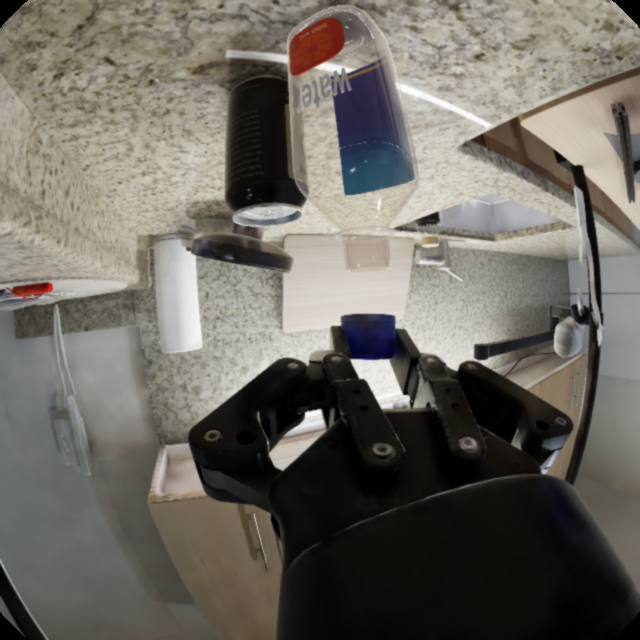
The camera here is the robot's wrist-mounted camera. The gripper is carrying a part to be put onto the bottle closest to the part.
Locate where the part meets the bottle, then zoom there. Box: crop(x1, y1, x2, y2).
crop(290, 240, 420, 370)
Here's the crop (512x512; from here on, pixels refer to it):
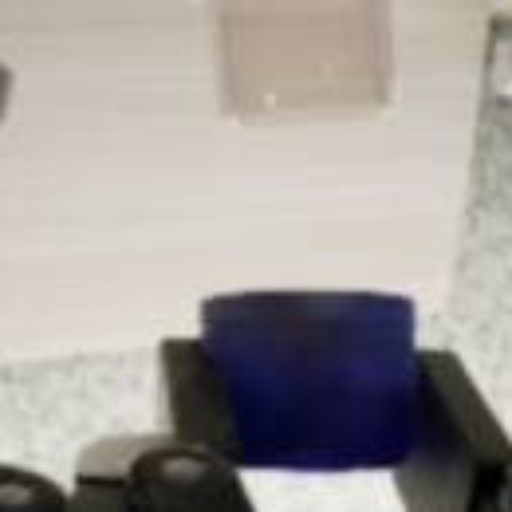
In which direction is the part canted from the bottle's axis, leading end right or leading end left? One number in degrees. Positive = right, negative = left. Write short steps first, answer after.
Leading end at [307, 302]
20 mm back along its center line: [307, 444]
If it were straight, that would be at [315, 441]
The difference has a component of 8.7 px left
At about 7.06 px/mm, that's 8.7 / 7.06 = 1.2 mm
Its back end leans asin(1.2 / 20) = 3° that way, so its leading end points right
Final answer: 3
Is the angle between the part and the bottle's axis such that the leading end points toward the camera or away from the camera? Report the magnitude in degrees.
10° away
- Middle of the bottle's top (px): [309, 118]
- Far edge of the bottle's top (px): [309, 125]
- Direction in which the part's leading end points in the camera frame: [0.01, -1.00, 0.10]
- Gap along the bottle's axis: 25.1 mm
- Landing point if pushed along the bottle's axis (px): [294, 124]
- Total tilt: 11°
